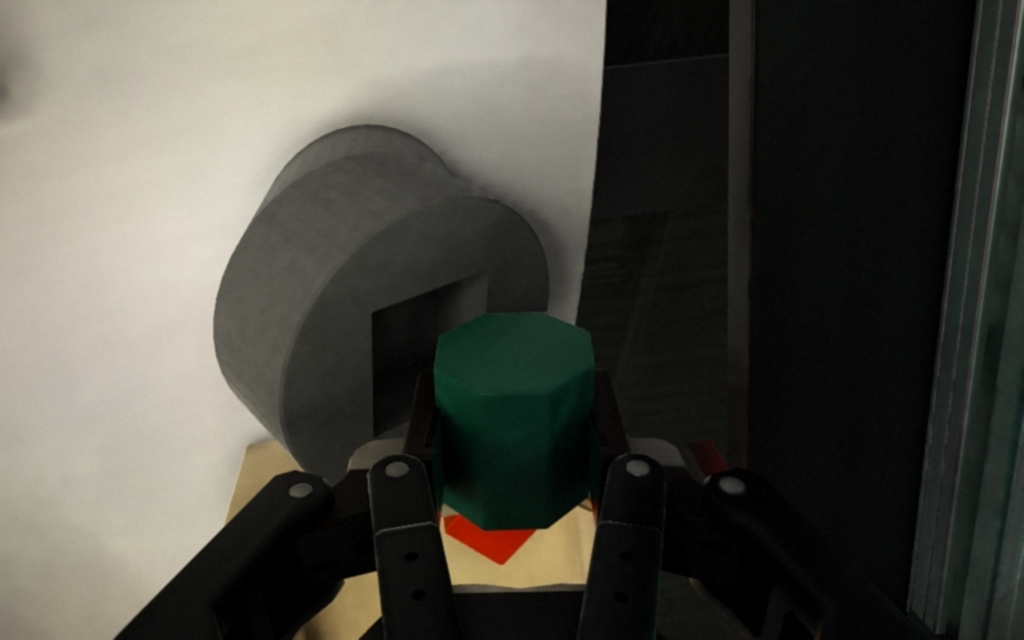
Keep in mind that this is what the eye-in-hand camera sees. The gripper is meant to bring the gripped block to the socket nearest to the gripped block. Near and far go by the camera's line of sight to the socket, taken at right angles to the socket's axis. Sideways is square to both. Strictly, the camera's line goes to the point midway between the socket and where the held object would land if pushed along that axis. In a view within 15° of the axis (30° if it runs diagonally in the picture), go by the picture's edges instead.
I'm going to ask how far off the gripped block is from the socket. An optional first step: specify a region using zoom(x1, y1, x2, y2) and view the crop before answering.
zoom(210, 200, 580, 570)
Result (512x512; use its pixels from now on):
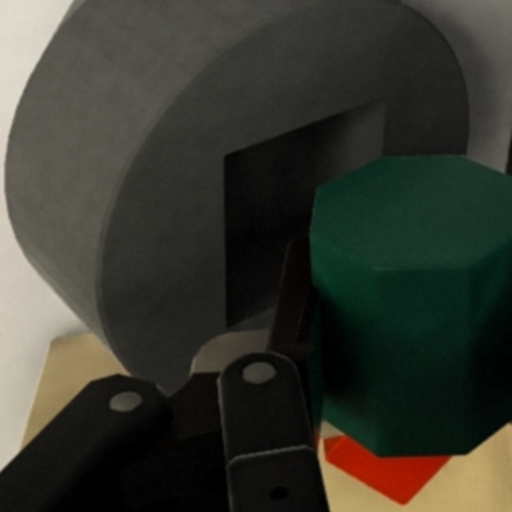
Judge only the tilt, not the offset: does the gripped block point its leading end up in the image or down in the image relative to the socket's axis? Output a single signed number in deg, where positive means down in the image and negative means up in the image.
7
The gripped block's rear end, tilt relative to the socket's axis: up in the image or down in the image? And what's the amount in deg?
7 degrees up
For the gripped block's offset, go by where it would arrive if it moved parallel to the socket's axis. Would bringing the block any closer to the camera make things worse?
Yes
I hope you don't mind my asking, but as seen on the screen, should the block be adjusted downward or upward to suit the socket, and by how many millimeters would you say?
Upward, 2.4 mm
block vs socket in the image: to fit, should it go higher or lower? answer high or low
high
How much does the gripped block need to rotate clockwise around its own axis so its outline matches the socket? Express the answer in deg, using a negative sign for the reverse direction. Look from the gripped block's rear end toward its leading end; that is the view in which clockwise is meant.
1
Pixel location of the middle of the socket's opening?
[306, 212]
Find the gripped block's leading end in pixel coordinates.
[351, 262]
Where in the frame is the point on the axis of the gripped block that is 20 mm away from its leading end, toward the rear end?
[427, 305]
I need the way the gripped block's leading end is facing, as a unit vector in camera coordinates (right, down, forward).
[-0.71, -0.32, 0.62]
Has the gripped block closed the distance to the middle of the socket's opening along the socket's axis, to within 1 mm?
No
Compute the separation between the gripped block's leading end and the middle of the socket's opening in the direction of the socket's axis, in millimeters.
19.7
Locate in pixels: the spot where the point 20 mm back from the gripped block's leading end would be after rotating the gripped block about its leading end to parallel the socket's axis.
[421, 317]
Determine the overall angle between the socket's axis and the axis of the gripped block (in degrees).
7
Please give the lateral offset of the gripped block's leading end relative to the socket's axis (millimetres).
4.3
